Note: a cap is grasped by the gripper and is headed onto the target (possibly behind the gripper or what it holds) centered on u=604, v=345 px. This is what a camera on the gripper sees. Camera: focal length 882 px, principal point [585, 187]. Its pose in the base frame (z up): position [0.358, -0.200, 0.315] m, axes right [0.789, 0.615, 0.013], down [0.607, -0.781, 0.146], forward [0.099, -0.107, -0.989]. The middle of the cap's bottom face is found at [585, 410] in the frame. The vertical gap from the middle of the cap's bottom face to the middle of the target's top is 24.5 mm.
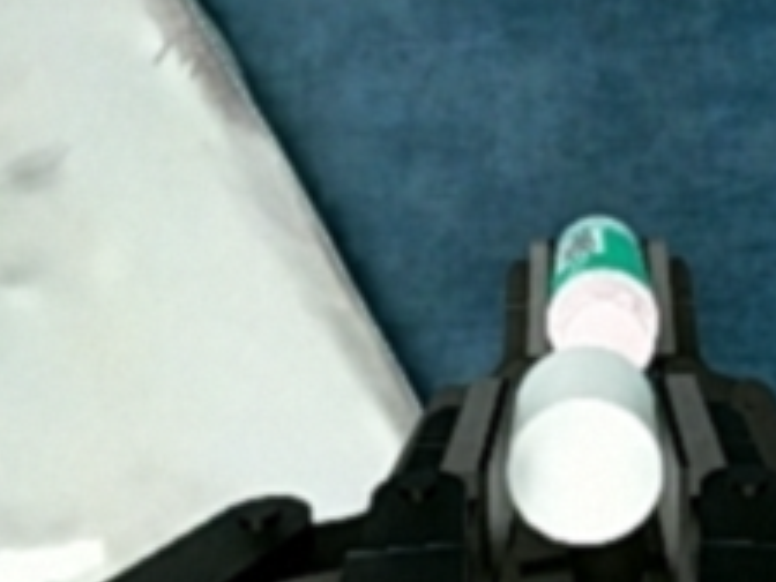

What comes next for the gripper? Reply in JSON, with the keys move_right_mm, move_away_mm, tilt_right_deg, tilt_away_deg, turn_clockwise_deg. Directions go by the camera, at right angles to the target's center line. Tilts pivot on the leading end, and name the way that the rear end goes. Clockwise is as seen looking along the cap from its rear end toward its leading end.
{"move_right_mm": 4.8, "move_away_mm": -4.2, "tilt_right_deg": 1, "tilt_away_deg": -2, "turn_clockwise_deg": 0}
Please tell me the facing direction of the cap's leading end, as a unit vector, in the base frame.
[-0.01, 0.03, -1.00]
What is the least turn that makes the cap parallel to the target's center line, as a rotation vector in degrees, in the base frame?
[-2, 0, 0]
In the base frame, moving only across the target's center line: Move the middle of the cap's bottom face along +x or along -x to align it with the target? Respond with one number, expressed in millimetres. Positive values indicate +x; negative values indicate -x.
1
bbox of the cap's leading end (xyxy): [515, 344, 655, 475]
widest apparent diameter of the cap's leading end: 140 px
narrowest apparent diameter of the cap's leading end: 131 px
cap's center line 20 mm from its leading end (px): [585, 462]
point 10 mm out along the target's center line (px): [606, 361]
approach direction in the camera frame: [-0.01, -0.15, 0.99]
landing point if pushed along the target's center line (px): [583, 365]
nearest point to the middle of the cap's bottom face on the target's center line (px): [609, 387]
